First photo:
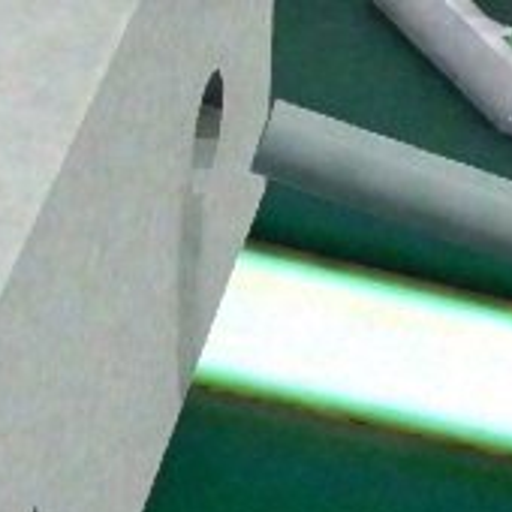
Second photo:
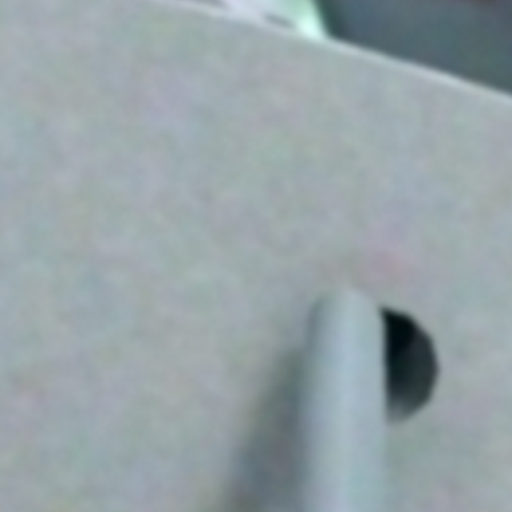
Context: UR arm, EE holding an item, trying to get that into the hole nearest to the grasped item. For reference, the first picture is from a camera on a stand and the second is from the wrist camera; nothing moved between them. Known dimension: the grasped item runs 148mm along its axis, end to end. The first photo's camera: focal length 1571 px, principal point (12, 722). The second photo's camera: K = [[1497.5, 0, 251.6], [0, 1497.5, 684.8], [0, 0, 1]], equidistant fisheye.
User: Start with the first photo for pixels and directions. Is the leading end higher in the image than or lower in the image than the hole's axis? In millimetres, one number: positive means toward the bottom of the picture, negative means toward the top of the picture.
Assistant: -0.5
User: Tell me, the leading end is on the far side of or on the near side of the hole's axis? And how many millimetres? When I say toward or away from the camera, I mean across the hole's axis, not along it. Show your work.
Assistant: Leading end at (262, 135), hole at (207, 133)
Gap along the axis ≈ 6.9 mm
Pushed straight in, it lands at (194, 126)
Its miss has a component of 14.2 px to the near side
Scale that way ≈ 2.16 px/mm
Offset = 14.2 / 2.16 = 6.6 mm
So: 6.6 mm to the near side
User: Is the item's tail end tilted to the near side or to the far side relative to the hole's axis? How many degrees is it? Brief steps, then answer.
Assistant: If it were straight, the item would be seen about 80° from end-on
It's seen about 93° from end-on
Its tail end leans 93 - 80 = 13° to the far side, so its leading end points to the near side
So: 13° to the far side
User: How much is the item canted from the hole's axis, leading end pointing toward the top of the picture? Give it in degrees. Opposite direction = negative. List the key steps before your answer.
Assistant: Leading end at (262, 135)
20 mm back along its center line: (456, 202)
If it were straight, that would be at (471, 164)
The difference has a component of 41.2 px toward the bottom of the picture
At about 11.22 px/mm, that's 41.2 / 11.22 = 3.7 mm
Its tail end leans asin(3.7 / 20) = 11° that way, so its leading end points toward the top of the picture
So: 11
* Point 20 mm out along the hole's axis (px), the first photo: (404, 159)
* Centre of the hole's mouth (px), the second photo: (376, 367)
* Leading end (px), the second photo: (344, 322)
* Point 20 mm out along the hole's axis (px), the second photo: (385, 415)
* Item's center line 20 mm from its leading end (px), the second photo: (341, 434)
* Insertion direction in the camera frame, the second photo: [0.04, -0.40, 0.91]
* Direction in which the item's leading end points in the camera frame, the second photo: [0.06, -0.65, 0.75]
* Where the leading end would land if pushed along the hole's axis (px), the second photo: (343, 309)
